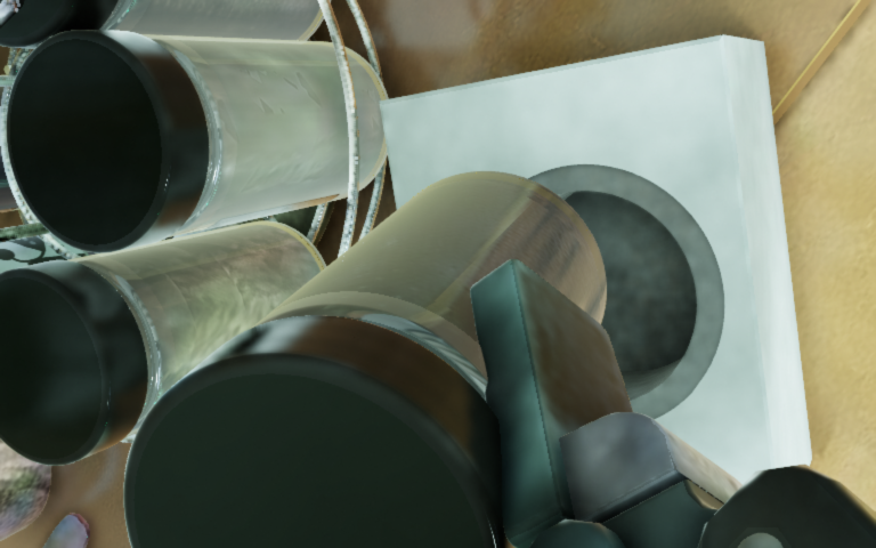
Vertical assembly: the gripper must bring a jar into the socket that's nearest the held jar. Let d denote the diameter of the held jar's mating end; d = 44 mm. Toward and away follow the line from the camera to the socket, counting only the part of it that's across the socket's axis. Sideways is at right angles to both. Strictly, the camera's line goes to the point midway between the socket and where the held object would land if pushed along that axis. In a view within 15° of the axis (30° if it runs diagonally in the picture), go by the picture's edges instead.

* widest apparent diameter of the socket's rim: 220 px
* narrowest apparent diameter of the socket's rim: 202 px
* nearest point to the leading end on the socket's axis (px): (534, 333)
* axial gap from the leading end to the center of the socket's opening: 32 mm
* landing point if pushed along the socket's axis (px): (550, 254)
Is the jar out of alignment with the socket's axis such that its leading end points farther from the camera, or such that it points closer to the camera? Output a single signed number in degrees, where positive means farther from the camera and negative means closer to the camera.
5
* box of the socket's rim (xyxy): [487, 191, 696, 405]
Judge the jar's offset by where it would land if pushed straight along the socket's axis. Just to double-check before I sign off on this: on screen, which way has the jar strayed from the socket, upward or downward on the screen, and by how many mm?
Upward, 12 mm
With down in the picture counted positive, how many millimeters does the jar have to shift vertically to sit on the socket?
12 mm
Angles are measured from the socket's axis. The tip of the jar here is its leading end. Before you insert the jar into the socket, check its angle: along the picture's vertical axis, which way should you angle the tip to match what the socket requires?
Down
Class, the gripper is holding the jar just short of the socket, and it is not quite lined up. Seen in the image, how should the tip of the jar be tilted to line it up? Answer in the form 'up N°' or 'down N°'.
down 12°
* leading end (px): (492, 281)
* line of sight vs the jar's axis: 23 degrees
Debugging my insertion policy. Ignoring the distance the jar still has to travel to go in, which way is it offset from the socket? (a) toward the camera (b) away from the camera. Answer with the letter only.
b
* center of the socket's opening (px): (587, 299)
